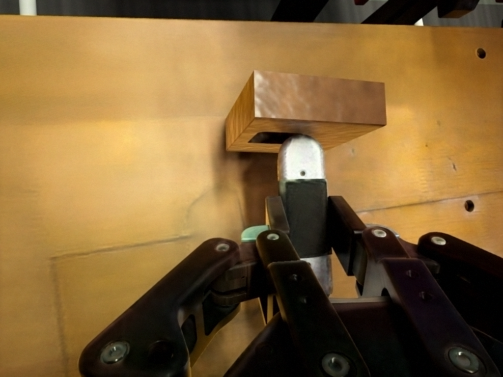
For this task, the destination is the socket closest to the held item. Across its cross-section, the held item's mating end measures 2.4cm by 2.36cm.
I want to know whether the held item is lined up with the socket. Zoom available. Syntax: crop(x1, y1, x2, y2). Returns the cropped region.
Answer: crop(220, 90, 420, 290)
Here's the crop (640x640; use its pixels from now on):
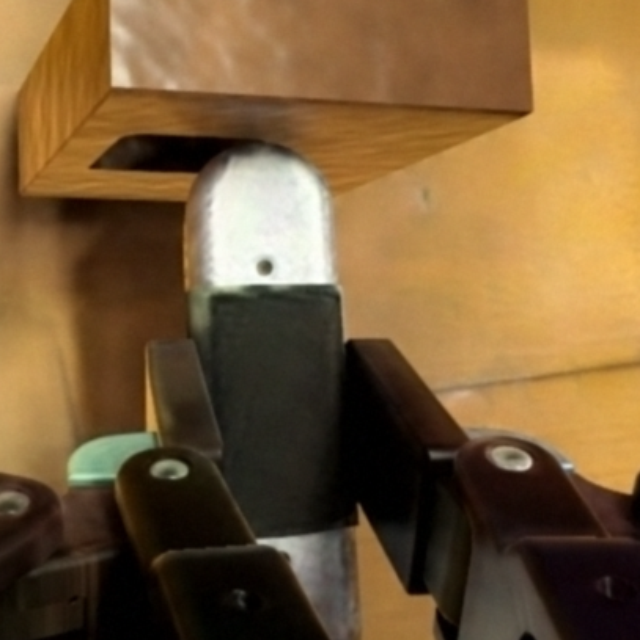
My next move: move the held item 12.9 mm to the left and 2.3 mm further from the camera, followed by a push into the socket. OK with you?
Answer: Not yet. Swing the held item's rear end 5° further from the camera, pivoting on its leading end. Twist it 18° clockwise, as seen from its rear end. Then make that move, and guide it straight in.
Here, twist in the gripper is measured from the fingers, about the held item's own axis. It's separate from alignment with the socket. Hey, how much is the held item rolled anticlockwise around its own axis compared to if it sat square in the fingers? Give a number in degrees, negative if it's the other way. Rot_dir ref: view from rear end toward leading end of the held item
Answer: 5
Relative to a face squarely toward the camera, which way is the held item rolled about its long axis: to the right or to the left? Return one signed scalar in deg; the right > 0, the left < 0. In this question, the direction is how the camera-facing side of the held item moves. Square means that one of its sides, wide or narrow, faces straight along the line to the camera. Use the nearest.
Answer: 6
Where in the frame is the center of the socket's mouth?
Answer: (175, 155)
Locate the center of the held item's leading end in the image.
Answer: (250, 160)
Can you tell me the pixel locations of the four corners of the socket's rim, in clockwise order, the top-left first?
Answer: (85, 169), (124, 132), (275, 139), (218, 174)
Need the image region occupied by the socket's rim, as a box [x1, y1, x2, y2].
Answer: [85, 132, 275, 174]
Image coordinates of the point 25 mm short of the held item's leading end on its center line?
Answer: (259, 304)
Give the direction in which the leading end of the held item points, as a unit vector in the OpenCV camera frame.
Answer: [-0.03, -0.98, 0.18]
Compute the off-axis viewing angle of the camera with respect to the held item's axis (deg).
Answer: 72°
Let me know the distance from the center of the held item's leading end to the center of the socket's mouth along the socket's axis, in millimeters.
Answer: 2.1 mm
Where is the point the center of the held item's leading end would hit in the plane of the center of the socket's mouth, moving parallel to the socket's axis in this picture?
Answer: (250, 148)
